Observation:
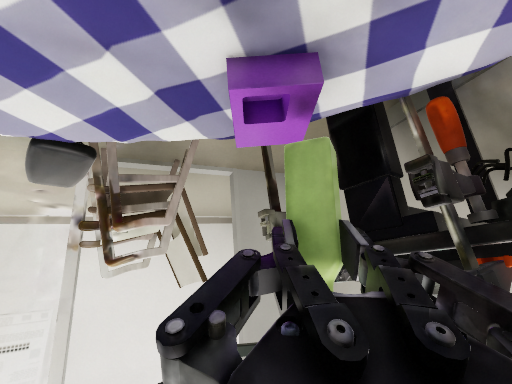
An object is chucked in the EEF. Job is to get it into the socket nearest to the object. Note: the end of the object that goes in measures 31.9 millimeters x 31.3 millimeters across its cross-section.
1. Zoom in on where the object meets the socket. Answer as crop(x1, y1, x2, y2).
crop(150, 10, 460, 320)
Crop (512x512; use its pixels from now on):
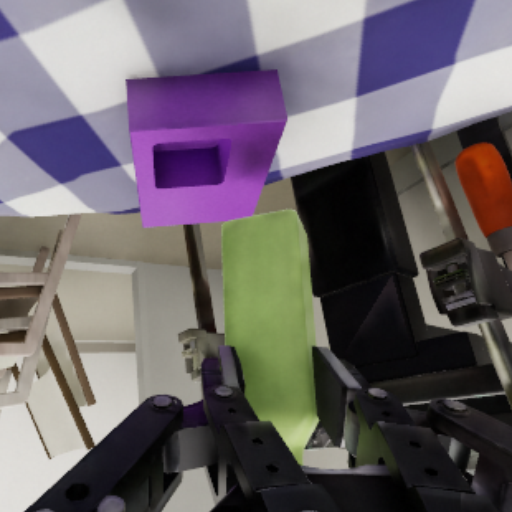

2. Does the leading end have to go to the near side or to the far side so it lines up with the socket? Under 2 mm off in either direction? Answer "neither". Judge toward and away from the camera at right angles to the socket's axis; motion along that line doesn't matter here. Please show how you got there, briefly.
Leading end at (265, 226), socket at (190, 165)
Gap along the axis ≈ 34.2 mm
Pushed straight in, it lands at (253, 161)
Its miss has a component of 7.6 px to the far side
Scale that way ≈ 1.3 px/mm
Offset = 7.6 / 1.3 = 5.8 mm
Answer: Near side

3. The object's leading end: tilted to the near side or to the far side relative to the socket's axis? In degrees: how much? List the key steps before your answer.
If it were straight, the object would be seen about 64° from end-on
It's seen about 68° from end-on
Its rear end leans 68 - 64 = 4° to the far side, so its leading end points to the near side
Answer: Near side, 4°

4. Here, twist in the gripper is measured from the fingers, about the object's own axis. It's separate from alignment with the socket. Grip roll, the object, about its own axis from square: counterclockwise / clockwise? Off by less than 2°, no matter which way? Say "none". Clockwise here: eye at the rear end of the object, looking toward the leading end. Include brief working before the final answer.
Across its leading end, its midline runs from (231, 232) to (301, 219)
Square in the fingers, that would run from (230, 226) to (300, 225)
So it's rolled about 24° counterclockwise
Answer: Counterclockwise

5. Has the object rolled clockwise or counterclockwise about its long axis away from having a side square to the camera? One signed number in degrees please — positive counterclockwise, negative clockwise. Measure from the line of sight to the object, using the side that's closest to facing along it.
12

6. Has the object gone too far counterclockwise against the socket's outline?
Yes

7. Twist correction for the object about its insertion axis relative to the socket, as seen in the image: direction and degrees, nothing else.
clockwise 27°

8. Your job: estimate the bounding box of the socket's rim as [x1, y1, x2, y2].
[152, 138, 232, 189]

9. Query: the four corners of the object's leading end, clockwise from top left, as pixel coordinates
(220, 220), (294, 205), (306, 231), (241, 242)

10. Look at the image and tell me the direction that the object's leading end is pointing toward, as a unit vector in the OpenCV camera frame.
[-0.01, -0.98, 0.22]

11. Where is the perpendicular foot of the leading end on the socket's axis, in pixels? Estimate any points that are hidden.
(198, 231)
